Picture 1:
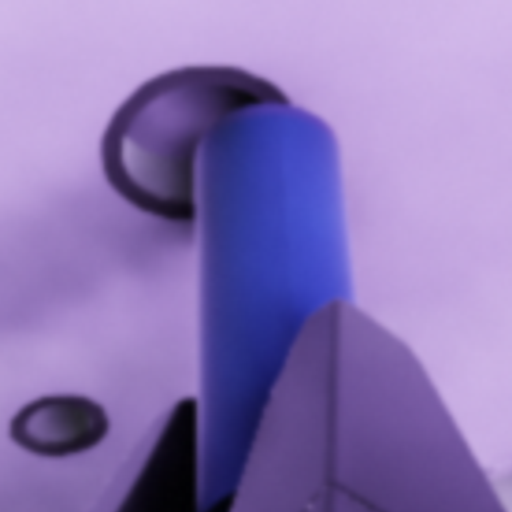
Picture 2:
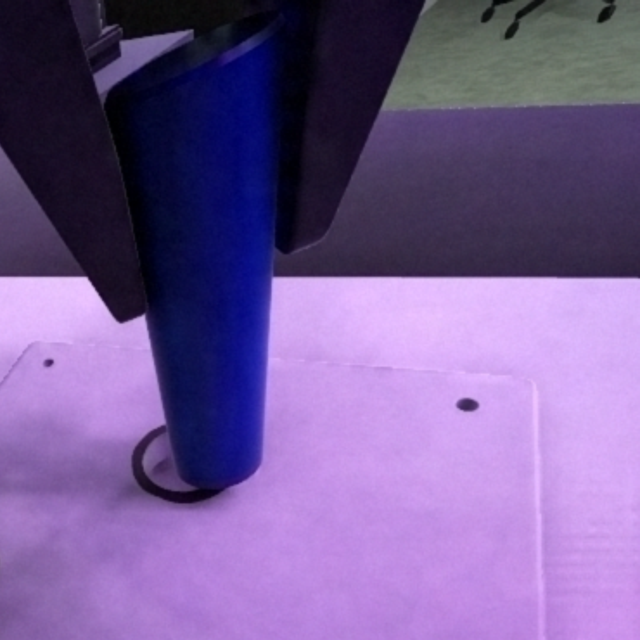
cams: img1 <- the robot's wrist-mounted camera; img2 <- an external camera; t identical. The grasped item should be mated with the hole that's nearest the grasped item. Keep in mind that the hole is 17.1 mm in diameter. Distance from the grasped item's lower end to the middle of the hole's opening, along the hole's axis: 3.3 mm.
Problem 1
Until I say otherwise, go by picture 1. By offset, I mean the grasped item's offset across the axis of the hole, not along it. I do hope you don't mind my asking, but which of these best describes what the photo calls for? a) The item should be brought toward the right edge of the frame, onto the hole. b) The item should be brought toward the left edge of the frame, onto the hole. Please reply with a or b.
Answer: b
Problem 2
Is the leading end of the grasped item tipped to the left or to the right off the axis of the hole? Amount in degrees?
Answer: right, 7°
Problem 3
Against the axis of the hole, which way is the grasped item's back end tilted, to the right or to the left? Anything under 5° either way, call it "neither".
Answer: left
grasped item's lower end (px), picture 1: (268, 156)
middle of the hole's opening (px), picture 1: (200, 145)
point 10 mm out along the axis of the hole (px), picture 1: (213, 206)
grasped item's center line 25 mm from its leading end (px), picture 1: (279, 328)
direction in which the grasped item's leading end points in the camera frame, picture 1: [-0.03, -0.78, 0.63]
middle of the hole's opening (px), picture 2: (184, 457)
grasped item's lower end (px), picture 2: (216, 459)
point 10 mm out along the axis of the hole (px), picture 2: (184, 419)
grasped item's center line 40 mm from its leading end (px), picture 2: (198, 188)
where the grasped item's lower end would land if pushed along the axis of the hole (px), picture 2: (215, 470)
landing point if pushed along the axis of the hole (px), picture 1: (263, 137)
